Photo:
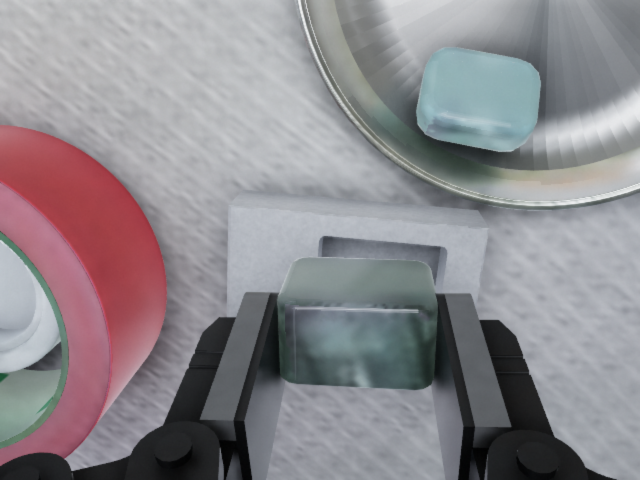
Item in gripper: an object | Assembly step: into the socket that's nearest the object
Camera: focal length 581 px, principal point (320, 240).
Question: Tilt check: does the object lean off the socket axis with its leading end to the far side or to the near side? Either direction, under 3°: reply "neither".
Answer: neither
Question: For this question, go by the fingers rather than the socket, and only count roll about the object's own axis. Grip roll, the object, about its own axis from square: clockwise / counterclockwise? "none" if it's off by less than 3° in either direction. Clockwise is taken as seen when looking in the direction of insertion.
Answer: none
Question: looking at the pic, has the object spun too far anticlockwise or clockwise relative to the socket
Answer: anticlockwise
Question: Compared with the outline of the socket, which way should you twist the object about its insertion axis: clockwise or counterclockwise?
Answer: Twist it clockwise.
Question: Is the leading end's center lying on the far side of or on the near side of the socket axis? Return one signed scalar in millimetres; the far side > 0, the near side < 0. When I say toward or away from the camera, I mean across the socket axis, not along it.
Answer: -10
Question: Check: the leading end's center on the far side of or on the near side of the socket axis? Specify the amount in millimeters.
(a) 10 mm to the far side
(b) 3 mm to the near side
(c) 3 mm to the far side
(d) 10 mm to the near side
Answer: d
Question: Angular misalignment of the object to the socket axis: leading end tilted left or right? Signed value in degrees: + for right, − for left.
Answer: 0
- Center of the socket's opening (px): (379, 280)
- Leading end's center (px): (360, 293)
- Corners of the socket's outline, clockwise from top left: (319, 235), (448, 247), (437, 324), (314, 311)
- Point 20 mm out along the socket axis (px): (379, 309)
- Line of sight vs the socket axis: 22°
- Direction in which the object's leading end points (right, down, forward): [0.10, -0.32, 0.94]
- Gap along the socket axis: 35 mm
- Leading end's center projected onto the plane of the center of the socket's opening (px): (363, 245)
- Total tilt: 1°
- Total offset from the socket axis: 12 mm
